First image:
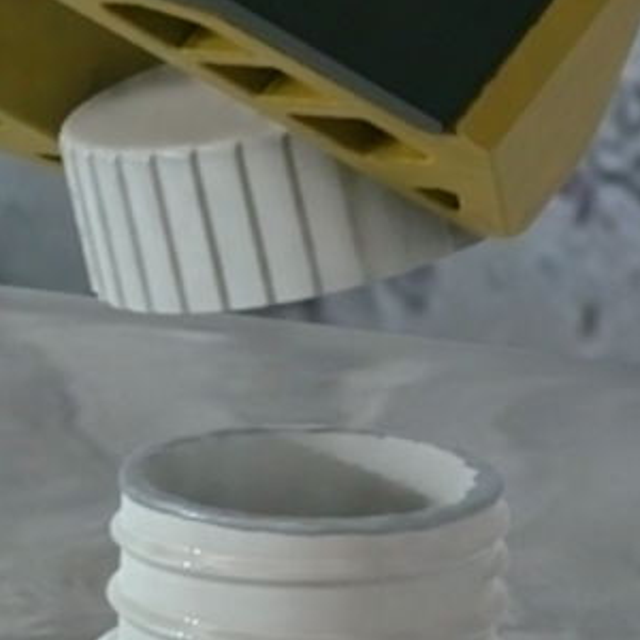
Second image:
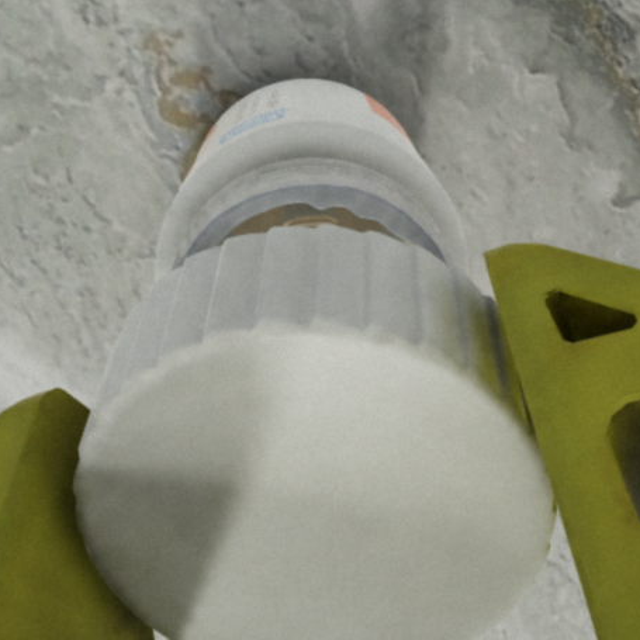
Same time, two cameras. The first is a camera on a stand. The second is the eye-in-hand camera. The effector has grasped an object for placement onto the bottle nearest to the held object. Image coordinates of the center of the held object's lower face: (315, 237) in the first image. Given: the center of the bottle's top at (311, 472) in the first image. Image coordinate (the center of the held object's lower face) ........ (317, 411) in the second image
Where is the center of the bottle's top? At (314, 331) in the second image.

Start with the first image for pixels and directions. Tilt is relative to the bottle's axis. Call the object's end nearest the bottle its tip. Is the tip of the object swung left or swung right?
It's swung right.
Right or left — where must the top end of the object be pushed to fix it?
It must be pushed to the right.
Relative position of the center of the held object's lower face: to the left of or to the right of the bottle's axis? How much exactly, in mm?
0 mm
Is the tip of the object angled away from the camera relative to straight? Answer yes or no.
yes
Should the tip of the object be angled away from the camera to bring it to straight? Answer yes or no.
no
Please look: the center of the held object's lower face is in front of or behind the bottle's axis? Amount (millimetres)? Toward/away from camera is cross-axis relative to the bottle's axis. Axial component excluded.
0 mm
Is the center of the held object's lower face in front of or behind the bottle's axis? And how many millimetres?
0 mm
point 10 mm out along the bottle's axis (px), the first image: (314, 366)
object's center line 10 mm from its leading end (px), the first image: (291, 133)
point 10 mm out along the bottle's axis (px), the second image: (316, 362)
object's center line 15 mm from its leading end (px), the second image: (311, 523)
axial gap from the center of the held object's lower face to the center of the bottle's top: 22 mm
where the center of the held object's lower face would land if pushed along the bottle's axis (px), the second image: (313, 332)
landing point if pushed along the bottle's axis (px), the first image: (308, 471)
